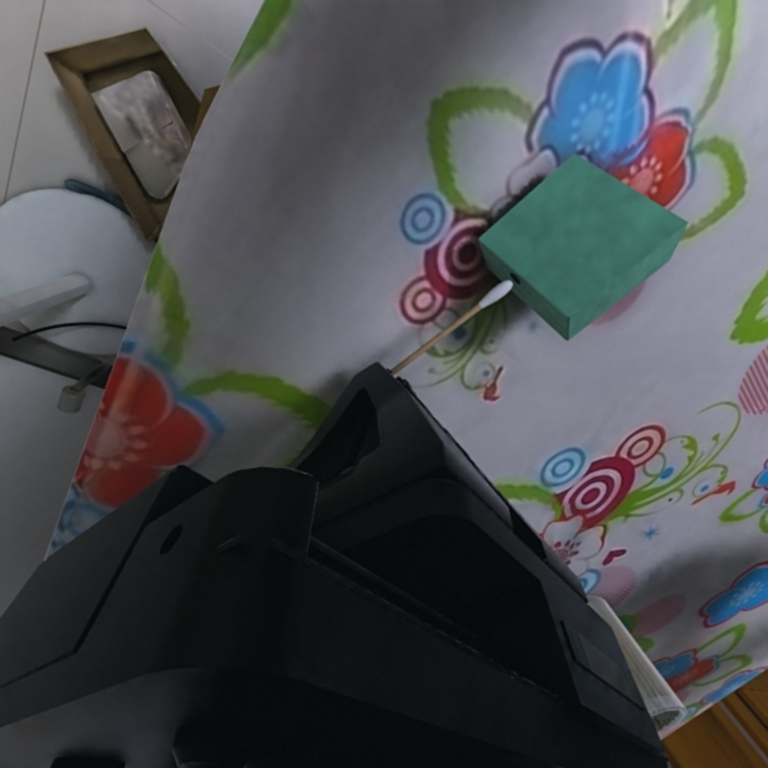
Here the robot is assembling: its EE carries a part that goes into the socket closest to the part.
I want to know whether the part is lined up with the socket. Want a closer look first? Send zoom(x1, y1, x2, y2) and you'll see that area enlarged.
zoom(410, 210, 560, 360)
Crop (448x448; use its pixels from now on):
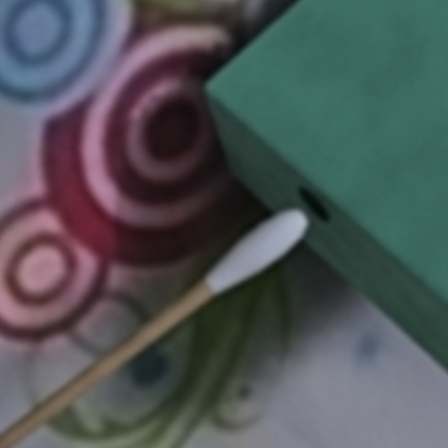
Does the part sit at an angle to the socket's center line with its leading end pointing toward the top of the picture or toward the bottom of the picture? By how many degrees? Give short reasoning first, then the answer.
Leading end at (304, 214)
30 mm back along its center line: (75, 387)
If it were straight, that would be at (85, 400)
The difference has a component of 16.2 px toward the top of the picture
At about 8.95 px/mm, that's 16.2 / 8.95 = 1.8 mm
Its rear end leans asin(1.8 / 30) = 3° that way, so its leading end points toward the bottom of the picture
Answer: 3° down
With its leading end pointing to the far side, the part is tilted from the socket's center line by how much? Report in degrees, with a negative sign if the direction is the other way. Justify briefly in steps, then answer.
If it were straight, the part would be seen about 76° from end-on
It's seen about 81° from end-on
Its rear end leans 81 - 76 = 5° to the far side, so its leading end points to the near side
Answer: -5
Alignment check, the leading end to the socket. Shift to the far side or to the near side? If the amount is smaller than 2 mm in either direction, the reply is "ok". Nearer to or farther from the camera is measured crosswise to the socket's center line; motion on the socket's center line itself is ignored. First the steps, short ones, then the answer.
Leading end at (304, 214), socket at (313, 204)
Gap along the axis ≈ 2.8 mm
Pushed straight in, it lands at (326, 196)
Its miss has a component of 14.4 px to the near side
Scale that way ≈ 2.56 px/mm
Offset = 14.4 / 2.56 = 5.6 mm
Answer: far side
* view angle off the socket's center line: 76°
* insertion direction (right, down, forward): [0.75, -0.64, -0.17]
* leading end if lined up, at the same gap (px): (293, 221)
